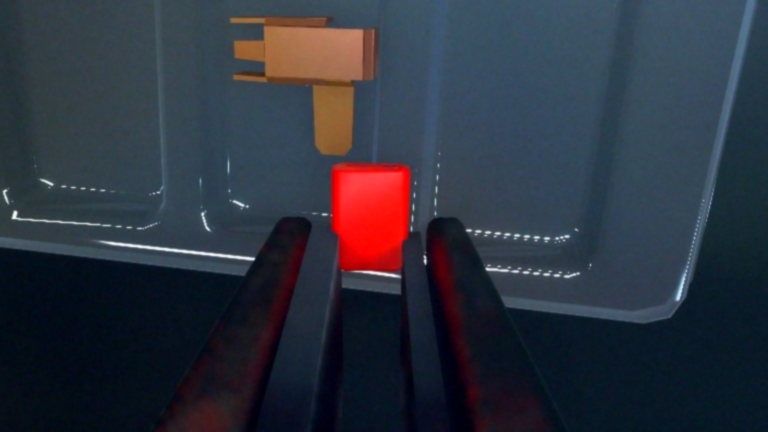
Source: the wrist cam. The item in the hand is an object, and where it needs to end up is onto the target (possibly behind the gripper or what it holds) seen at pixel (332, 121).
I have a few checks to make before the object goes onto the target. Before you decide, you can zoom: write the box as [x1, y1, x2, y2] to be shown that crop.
[190, 20, 550, 380]
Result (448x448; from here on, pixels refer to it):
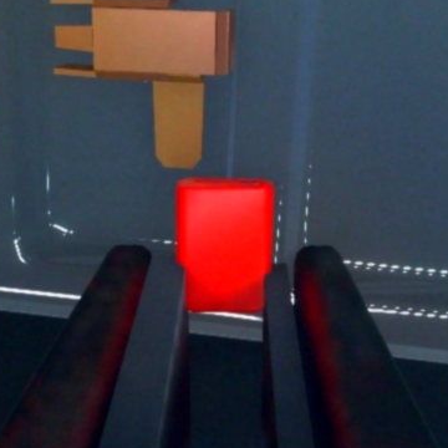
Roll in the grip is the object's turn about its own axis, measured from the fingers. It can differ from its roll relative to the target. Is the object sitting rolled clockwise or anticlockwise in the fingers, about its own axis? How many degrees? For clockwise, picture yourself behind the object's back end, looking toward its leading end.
clockwise, 1 degree
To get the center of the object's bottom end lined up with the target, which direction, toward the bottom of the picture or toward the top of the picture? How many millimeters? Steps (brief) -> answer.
Leading end at (224, 237), target at (177, 125)
Gap along the axis ≈ 4.0 mm
Pushed straight on, it lands at (231, 224)
Its miss has a component of 96.4 px toward the bottom of the picture
Scale that way ≈ 10.69 px/mm
Offset = 96.4 / 10.69 = 9.0 mm
So: up, 9.0 mm
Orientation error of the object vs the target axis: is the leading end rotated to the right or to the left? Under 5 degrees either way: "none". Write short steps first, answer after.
Leading end at (224, 237)
10 mm back along its center line: (222, 276)
If it were straight, that would be at (204, 279)
The difference has a component of 17.8 px to the right
At about 12.87 px/mm, that's 17.8 / 12.87 = 1.4 mm
Its back end leans asin(1.4 / 10) = 8° that way, so its leading end points to the left
So: left
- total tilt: 8 degrees
